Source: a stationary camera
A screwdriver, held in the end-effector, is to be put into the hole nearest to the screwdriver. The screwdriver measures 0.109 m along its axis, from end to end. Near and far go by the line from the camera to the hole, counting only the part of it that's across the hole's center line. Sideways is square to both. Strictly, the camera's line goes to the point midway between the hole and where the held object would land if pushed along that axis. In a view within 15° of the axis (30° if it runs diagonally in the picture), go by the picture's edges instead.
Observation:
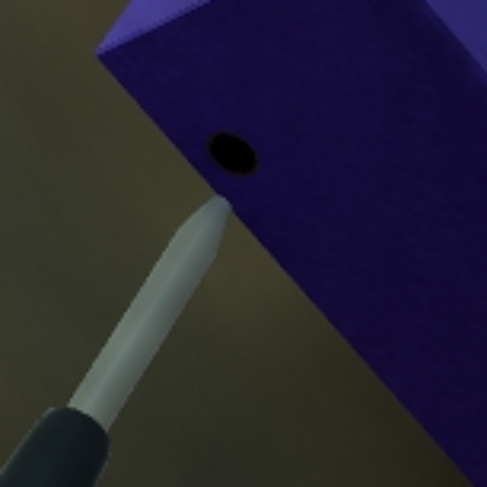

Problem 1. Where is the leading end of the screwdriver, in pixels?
[221, 204]

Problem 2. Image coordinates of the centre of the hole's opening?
[233, 154]

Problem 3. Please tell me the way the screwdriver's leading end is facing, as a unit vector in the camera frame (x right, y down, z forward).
[0.45, -0.63, 0.63]

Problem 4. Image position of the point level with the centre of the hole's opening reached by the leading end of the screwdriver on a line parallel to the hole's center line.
[258, 146]

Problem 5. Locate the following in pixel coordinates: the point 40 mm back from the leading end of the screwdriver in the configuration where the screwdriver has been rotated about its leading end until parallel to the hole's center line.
[52, 458]

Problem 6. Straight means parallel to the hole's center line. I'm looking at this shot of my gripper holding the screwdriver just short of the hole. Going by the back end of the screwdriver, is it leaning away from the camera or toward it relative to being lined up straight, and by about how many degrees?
Away from the camera, 2°

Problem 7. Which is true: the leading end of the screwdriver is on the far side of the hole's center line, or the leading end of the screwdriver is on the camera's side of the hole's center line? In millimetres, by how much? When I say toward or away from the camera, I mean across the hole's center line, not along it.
Camera's side, 3.4 mm

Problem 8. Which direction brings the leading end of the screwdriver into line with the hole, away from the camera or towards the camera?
Away

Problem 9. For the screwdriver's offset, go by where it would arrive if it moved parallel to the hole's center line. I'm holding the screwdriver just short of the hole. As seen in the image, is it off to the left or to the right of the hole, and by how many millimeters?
To the right, 1.9 mm

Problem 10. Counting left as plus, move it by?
1.9 mm
